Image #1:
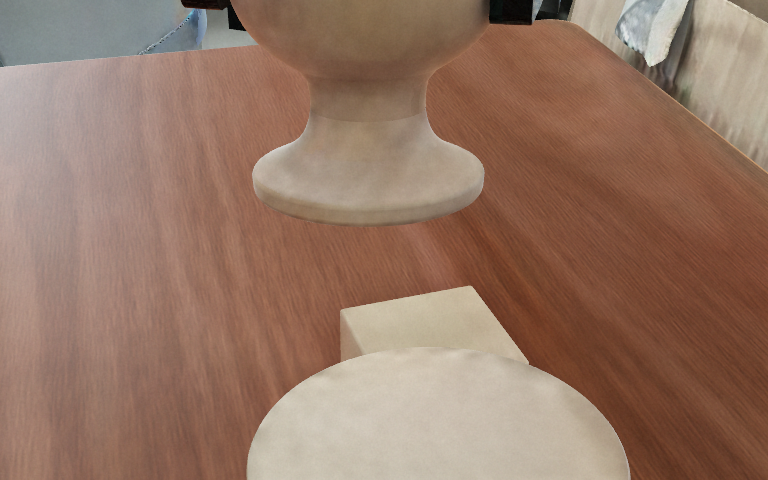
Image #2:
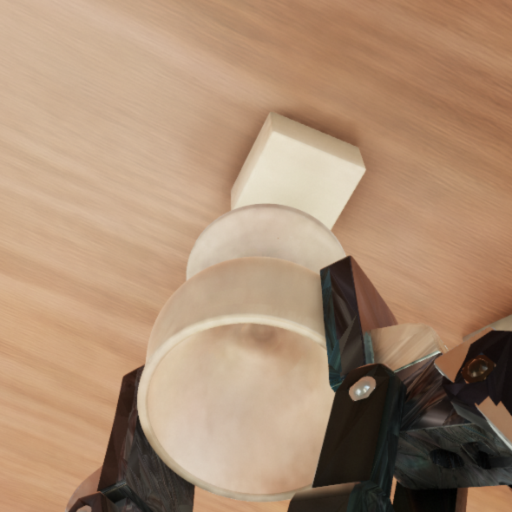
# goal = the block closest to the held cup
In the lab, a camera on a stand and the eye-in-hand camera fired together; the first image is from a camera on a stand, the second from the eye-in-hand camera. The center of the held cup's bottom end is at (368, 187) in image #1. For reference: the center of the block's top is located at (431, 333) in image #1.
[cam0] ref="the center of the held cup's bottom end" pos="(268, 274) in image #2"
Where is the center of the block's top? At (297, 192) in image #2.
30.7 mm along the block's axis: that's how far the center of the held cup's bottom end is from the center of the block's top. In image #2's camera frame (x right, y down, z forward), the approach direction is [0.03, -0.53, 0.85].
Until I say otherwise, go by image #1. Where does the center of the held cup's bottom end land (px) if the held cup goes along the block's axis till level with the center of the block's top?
(370, 328)
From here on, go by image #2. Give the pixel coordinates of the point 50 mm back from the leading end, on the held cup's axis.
(254, 392)
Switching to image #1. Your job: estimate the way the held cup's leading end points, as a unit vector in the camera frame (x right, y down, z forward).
[0.01, 0.93, 0.38]
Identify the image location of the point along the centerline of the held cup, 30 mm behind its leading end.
(366, 22)
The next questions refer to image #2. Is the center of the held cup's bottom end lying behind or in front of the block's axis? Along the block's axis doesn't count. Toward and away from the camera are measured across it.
Behind
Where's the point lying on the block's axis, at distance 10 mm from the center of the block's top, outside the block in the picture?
(299, 209)
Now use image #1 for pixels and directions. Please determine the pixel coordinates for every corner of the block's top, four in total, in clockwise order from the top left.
(337, 307), (472, 283), (532, 361), (383, 392)
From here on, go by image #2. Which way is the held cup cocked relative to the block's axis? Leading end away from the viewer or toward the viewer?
Away
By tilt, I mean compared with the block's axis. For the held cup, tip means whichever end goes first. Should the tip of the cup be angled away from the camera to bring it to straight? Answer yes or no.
no
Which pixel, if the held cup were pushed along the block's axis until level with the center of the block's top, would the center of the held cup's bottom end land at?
(264, 215)
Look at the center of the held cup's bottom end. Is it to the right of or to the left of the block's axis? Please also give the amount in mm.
Left, 10.1 mm
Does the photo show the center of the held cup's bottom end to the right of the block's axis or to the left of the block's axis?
Left
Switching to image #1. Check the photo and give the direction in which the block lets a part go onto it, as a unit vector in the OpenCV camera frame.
[0.01, 0.87, 0.49]
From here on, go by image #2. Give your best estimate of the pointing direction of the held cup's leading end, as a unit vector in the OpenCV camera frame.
[0.13, -0.45, 0.88]
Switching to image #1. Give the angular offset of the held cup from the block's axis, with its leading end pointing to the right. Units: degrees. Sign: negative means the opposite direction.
0
